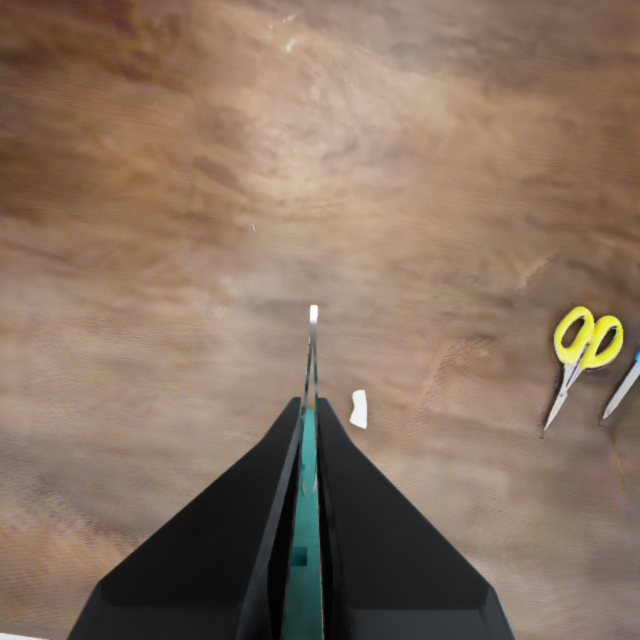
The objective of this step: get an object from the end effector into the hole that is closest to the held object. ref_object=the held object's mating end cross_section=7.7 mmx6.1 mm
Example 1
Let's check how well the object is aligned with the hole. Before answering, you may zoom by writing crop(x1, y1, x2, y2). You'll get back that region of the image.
crop(190, 400, 390, 600)
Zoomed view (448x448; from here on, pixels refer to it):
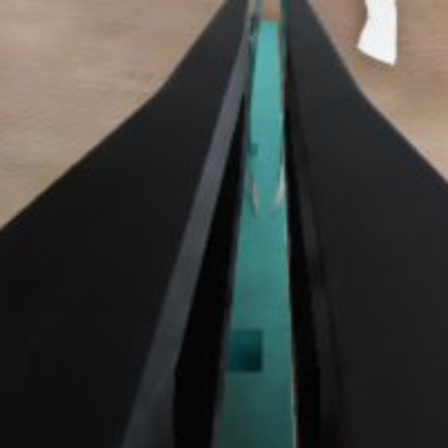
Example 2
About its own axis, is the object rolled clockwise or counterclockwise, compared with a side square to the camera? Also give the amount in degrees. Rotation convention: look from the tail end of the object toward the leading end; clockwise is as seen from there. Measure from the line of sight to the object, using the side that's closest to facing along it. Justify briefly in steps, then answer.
Across its leading end, its midline runs from (250, 209) to (276, 209)
Square to the camera, that would run from (250, 209) to (276, 210)
So it's rolled about 1° counterclockwise
Answer: counterclockwise, 1 degree
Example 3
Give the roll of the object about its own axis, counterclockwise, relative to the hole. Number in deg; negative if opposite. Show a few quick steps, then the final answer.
Across its leading end, its midline runs from (250, 209) to (276, 209)
Matched to the hole, that would run from (250, 209) to (276, 209)
So it's rolled about 0°
Answer: 0
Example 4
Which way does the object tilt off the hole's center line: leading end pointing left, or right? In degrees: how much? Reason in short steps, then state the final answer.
Leading end at (263, 209)
30 mm back along its center line: (267, 83)
If it were straight, that would be at (270, 60)
The difference has a component of 2.5 px left
At about 5.99 px/mm, that's 2.5 / 5.99 = 0.4 mm
Its tail end leans asin(0.4 / 30) = 1° that way, so its leading end points right
Answer: right, 1 degree
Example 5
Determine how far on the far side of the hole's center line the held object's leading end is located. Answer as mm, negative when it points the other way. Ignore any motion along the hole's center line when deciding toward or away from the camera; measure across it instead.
1.8
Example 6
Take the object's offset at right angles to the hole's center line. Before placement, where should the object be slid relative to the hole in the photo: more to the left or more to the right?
It should be slid more to the left.
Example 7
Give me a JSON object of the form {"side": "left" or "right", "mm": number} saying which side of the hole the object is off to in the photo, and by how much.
{"side": "right", "mm": 4.1}
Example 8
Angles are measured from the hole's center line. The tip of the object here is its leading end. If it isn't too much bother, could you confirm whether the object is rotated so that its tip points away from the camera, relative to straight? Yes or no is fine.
Yes
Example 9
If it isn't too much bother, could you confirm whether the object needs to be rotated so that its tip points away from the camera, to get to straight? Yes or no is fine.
No
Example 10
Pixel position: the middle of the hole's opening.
(235, 349)
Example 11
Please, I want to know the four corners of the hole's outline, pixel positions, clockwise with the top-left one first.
(210, 328), (263, 328), (263, 372), (206, 372)
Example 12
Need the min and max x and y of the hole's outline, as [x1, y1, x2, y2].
[206, 328, 263, 372]
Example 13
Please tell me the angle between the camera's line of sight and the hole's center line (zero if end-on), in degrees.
40 degrees
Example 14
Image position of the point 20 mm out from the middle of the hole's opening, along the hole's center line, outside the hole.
(238, 260)
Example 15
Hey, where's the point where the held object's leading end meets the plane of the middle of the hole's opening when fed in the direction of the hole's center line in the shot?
(258, 340)
